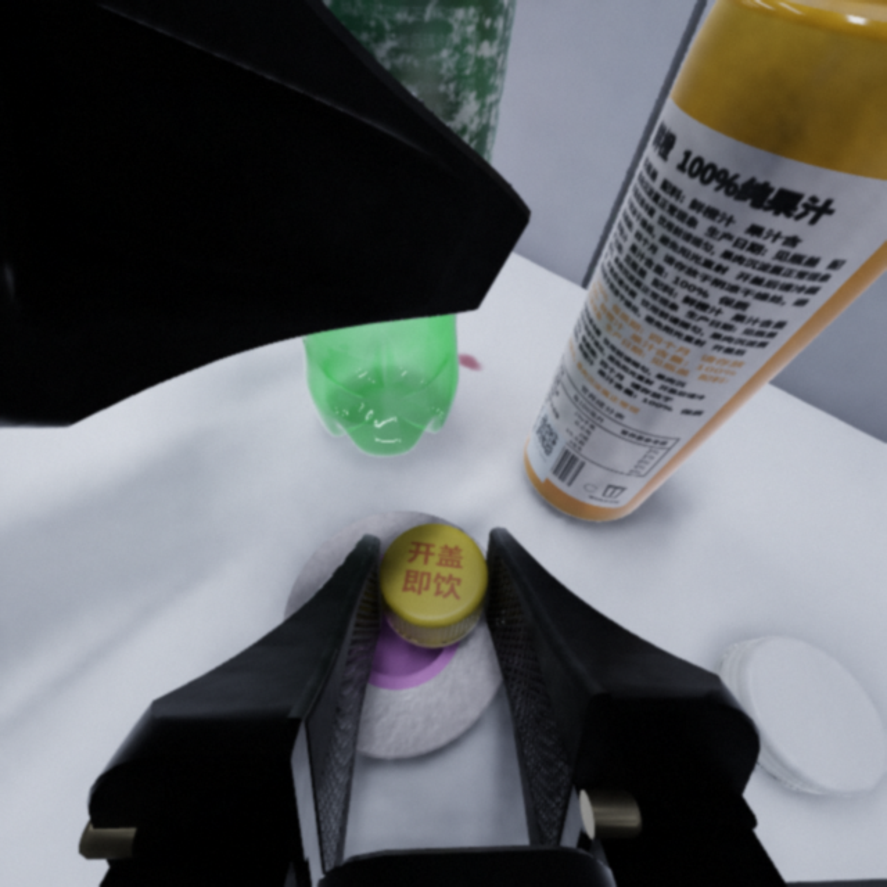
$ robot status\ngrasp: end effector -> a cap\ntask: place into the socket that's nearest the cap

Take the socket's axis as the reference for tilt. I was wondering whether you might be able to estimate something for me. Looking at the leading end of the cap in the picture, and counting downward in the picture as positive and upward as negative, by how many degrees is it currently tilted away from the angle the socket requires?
+7°
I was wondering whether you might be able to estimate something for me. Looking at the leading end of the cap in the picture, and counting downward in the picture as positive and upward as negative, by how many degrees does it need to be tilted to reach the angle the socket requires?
-7°
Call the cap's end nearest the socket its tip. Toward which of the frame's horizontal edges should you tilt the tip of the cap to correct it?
Toward the top edge
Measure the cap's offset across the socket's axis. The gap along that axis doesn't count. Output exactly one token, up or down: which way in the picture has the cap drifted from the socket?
up
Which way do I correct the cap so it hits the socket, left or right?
left
